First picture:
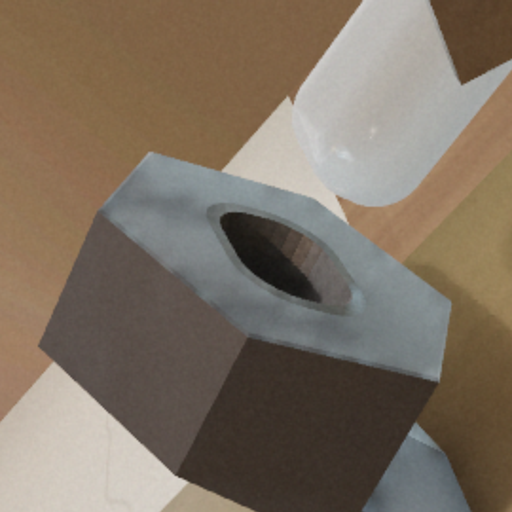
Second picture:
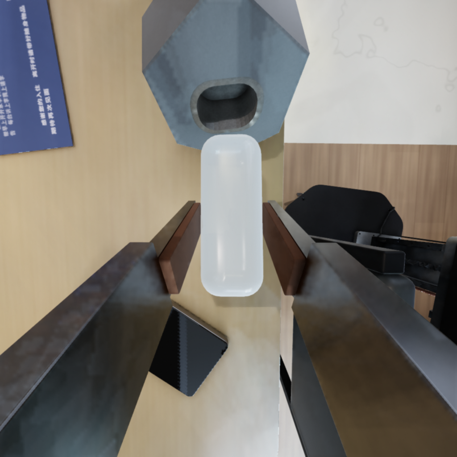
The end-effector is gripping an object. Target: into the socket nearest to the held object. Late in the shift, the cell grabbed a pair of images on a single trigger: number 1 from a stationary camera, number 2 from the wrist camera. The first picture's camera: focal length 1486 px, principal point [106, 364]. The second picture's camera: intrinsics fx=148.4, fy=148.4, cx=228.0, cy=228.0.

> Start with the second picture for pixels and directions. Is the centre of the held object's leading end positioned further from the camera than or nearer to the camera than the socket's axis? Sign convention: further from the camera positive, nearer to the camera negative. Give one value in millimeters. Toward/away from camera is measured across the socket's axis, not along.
0
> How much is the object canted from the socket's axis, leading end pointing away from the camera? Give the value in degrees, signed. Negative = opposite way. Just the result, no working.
-7.5
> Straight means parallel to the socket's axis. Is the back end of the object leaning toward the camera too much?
No
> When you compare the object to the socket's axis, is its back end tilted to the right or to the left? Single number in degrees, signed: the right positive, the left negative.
-6.4
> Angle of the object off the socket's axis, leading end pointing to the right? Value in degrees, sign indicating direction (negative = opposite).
6.4
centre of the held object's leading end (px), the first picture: [328, 175]
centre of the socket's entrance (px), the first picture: [285, 257]
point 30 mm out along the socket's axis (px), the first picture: [347, 136]
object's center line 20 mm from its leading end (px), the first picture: [386, 99]
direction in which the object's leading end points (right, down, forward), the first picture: [-0.52, 0.71, 0.48]
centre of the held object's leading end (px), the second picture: [230, 140]
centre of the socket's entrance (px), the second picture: [227, 110]
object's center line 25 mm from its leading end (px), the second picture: [231, 182]
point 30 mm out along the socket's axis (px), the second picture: [232, 154]
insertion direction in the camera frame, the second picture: [-0.11, -0.98, 0.18]
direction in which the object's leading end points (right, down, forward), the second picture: [-0.01, -1.00, 0.04]
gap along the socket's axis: 21 mm
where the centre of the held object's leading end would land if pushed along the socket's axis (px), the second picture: [227, 110]
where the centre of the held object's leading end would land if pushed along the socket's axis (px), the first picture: [285, 257]
